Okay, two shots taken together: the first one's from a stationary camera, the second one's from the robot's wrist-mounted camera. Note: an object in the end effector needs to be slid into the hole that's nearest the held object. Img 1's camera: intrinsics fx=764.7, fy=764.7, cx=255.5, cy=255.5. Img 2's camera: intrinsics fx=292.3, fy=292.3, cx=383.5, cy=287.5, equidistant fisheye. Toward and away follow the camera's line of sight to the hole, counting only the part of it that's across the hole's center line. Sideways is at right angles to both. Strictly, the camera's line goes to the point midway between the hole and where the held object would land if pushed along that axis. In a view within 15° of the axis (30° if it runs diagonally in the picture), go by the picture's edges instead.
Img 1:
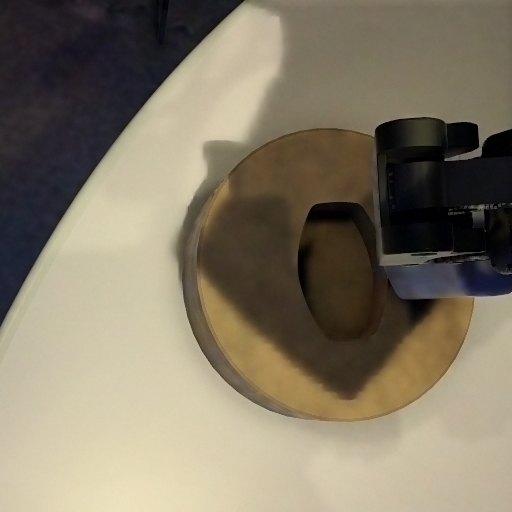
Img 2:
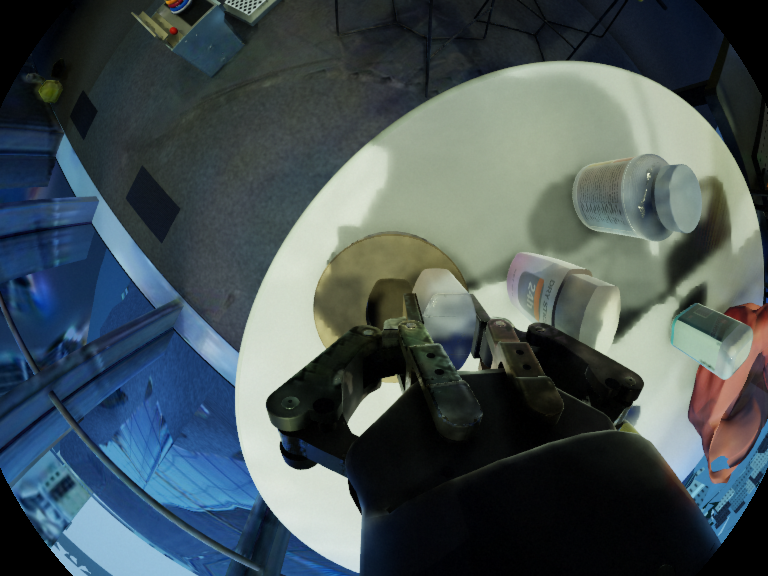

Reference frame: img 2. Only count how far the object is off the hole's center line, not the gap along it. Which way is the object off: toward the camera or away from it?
Toward the camera, 5 mm.

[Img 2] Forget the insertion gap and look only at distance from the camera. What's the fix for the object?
Move it away from the camera.

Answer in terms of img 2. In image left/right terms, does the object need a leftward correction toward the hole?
Yes

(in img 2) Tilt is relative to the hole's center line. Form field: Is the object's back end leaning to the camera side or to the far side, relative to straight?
The back end leans 7° to the far side.

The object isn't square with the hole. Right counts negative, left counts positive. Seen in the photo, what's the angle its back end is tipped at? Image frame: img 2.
-2°

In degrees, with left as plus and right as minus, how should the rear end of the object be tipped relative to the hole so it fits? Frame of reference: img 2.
+2°

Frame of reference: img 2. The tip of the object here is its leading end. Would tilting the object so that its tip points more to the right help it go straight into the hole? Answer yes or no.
yes
